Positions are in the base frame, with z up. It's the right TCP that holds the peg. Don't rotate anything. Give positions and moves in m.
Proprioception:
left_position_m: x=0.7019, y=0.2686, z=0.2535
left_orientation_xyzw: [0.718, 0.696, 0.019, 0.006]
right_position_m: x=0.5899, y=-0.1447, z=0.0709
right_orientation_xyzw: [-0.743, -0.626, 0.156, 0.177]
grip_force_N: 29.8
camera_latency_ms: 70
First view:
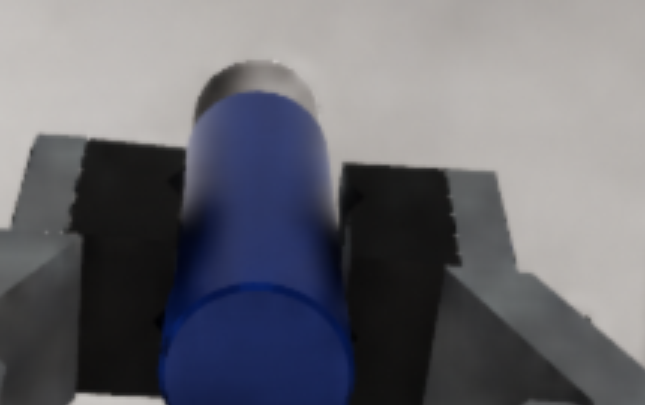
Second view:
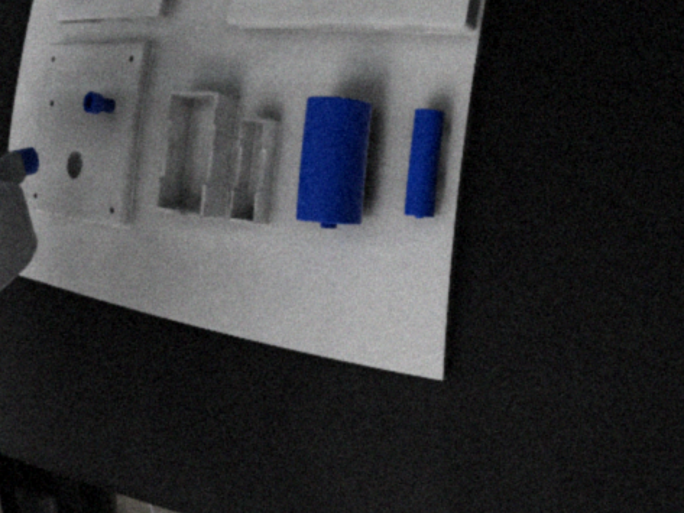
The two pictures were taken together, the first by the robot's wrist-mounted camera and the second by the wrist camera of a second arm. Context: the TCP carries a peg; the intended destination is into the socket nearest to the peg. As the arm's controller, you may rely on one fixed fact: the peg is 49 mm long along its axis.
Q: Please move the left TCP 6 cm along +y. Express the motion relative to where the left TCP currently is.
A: x=0.0000, y=0.0600, z=0.0000
